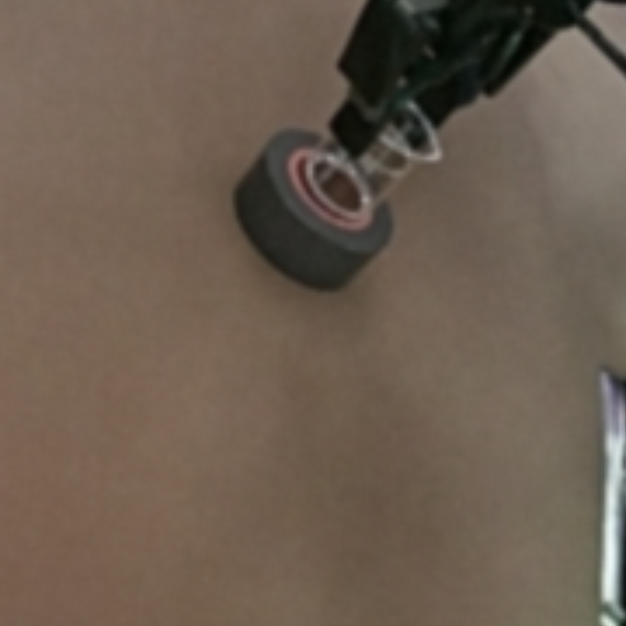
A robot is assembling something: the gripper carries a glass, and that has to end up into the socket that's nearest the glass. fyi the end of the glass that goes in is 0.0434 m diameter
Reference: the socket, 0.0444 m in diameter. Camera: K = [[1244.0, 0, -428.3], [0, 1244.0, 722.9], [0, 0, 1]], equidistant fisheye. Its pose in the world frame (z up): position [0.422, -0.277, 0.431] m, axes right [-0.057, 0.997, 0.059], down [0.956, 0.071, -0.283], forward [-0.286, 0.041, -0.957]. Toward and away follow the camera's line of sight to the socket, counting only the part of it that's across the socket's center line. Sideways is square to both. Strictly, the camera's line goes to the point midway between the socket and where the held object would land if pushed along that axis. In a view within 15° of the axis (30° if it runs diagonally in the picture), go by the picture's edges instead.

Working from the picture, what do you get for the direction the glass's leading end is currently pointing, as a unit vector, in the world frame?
[-0.02, -0.01, -1.00]
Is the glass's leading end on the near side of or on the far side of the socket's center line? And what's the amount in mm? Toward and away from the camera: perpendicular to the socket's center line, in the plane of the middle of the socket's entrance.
Can't tell exactly from this view: somewhere between 12.0 mm to the near side and 3.0 mm to the far side. I'd look again from closer, or from another side.
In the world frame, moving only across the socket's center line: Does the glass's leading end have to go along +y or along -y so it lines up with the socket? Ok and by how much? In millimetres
Unclear from this view: probably between 6.0 mm -y and 4.0 mm +y. A closer look or another angle would help.
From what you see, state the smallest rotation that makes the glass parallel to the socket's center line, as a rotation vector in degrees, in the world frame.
[0, -1, 0]
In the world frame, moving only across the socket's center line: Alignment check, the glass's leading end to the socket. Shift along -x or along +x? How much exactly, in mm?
Unclear from this view: probably between 9.0 mm -x and 1.0 mm +x. A closer look or another angle would help.
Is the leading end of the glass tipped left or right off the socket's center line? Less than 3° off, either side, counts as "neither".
neither
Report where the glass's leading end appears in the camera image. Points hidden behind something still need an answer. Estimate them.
[335, 188]
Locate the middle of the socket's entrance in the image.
[331, 187]
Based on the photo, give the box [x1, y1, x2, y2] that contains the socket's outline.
[296, 154, 366, 221]
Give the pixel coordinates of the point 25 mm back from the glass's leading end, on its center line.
[360, 160]
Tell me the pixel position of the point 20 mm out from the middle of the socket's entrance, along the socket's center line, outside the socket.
[351, 164]
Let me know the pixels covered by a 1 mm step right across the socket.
1.9
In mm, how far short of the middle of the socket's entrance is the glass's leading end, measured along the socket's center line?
2.3 mm
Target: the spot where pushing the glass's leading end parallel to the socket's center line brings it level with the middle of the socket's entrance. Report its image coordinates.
[333, 191]
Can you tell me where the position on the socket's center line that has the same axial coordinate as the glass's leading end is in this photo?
[334, 185]
